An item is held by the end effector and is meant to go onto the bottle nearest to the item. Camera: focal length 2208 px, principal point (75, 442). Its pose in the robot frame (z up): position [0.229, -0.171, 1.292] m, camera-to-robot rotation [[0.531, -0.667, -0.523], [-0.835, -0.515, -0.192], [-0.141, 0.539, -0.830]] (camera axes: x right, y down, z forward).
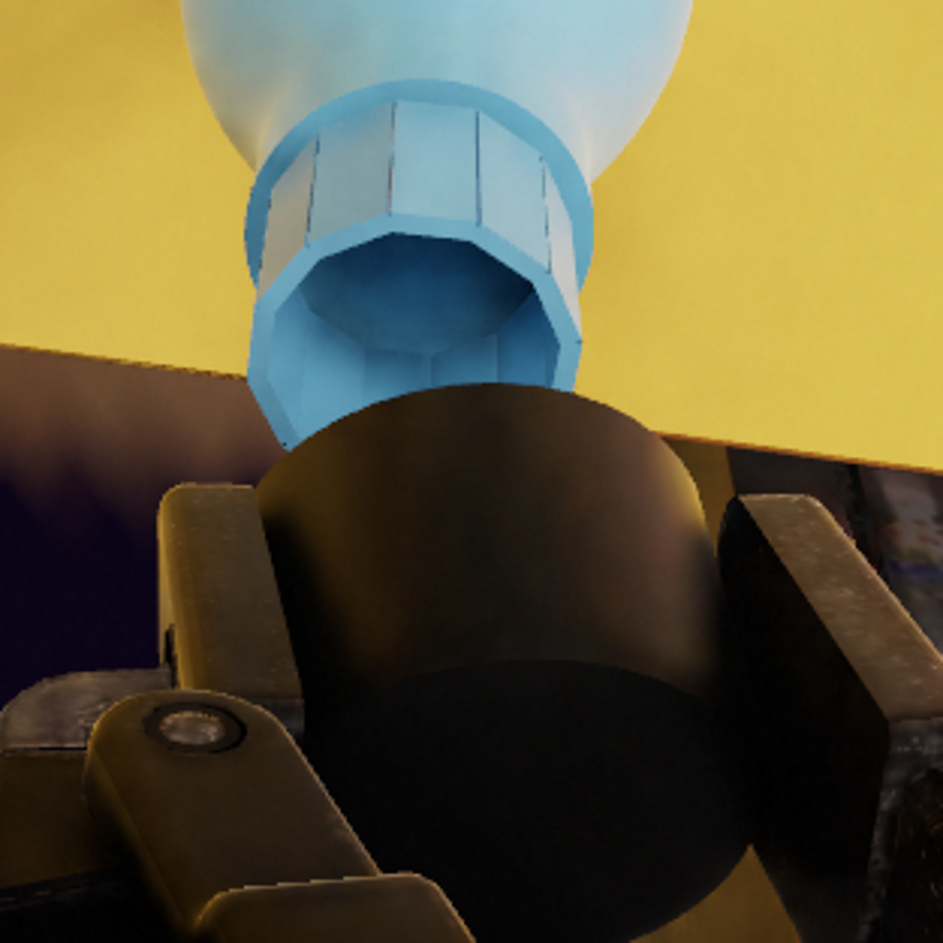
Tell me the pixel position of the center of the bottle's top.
(411, 362)
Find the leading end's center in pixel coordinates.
(463, 557)
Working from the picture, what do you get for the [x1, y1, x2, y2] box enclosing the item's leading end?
[228, 383, 703, 708]
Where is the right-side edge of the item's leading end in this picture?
(702, 542)
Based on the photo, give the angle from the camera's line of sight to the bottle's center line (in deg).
31 degrees
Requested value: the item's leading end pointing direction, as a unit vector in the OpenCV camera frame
[0.01, -0.68, 0.73]
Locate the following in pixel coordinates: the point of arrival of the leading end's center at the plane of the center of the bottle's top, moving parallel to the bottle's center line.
(461, 317)
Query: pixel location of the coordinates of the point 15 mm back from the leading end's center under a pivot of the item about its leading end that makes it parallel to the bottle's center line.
(464, 675)
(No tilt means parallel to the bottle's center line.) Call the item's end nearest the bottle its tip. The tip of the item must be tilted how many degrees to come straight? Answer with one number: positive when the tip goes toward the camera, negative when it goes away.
-10°
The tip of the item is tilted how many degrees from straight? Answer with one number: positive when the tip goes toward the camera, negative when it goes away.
+10°
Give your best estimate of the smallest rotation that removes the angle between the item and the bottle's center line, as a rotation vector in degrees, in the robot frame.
[-12, 4, 0]
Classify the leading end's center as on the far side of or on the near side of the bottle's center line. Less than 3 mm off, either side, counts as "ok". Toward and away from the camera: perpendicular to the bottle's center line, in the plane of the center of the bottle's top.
Near side
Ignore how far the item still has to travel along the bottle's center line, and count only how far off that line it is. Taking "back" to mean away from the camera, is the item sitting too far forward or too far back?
too far forward
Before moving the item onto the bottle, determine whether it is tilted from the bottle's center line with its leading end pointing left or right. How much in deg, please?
Left, 7 degrees
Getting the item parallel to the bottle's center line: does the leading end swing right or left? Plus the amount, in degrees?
Right, 7 degrees
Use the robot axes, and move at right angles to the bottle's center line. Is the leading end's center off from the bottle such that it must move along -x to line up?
Yes
